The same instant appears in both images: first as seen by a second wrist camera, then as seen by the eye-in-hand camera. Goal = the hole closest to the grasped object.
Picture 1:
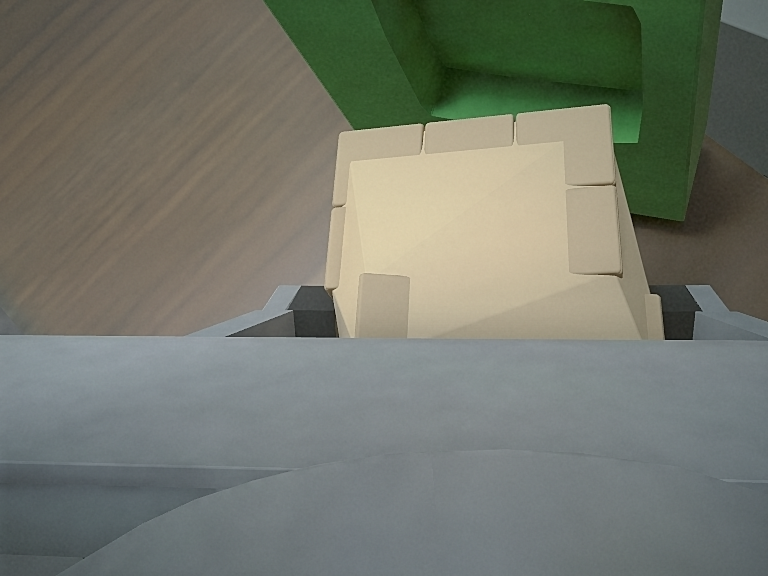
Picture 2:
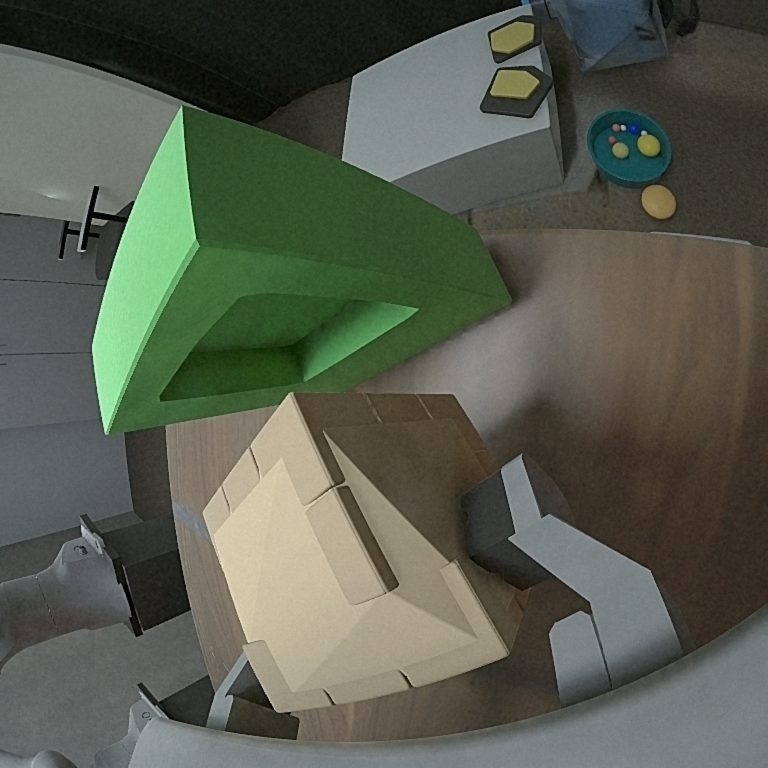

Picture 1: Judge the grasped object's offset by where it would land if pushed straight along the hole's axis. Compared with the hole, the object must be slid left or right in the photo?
Left

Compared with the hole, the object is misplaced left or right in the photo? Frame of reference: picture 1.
Right

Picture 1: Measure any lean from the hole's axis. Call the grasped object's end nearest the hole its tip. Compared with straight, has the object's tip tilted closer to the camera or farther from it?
Farther from the camera.

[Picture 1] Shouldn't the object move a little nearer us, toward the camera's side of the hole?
Yes

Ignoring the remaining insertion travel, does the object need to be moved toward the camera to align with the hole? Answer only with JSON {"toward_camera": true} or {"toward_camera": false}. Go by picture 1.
{"toward_camera": true}

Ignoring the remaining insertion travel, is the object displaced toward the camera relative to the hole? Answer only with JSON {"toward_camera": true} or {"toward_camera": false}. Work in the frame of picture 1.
{"toward_camera": false}

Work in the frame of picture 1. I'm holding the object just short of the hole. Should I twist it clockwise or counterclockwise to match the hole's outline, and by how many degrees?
Counterclockwise, 2.0 degrees.

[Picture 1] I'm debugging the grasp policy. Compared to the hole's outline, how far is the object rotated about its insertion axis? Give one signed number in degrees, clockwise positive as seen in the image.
2.0°

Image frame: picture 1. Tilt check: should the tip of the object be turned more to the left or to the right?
right
